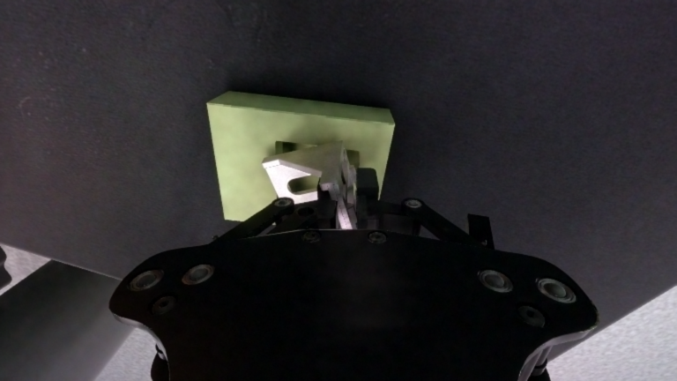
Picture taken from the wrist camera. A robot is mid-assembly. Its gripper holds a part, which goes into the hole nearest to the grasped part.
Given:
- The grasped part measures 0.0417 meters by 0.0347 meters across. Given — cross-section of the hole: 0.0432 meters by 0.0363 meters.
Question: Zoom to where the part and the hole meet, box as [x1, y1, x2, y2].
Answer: [240, 90, 400, 250]
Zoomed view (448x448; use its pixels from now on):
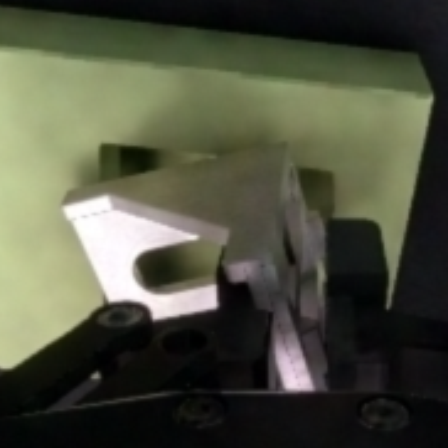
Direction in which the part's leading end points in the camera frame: [0.05, -0.52, 0.85]
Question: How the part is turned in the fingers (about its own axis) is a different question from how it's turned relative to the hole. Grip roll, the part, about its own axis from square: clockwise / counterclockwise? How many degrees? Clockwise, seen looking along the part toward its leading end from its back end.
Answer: 14° counterclockwise
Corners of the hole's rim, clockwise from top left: (98, 141), (347, 169), (320, 340), (103, 316)
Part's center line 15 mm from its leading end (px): (198, 288)
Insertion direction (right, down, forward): [0.05, -0.52, 0.85]
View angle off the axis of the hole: 30°
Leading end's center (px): (210, 244)
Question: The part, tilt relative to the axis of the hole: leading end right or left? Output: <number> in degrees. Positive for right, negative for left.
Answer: 0
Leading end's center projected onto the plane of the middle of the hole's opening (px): (211, 239)
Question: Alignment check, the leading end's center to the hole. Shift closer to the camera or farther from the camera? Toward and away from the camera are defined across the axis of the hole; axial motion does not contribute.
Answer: Farther
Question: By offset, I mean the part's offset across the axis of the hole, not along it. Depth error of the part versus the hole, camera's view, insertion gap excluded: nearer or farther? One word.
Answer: nearer
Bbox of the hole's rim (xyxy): [98, 141, 347, 340]
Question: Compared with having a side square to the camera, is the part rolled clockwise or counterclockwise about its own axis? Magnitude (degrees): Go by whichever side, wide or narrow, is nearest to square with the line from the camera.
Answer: 31° counterclockwise
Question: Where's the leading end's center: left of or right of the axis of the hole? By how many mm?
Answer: 1.4 mm left
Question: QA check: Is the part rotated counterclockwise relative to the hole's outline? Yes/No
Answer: Yes
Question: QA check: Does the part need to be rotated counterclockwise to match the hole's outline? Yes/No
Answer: No
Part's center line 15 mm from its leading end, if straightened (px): (198, 288)
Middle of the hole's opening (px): (217, 247)
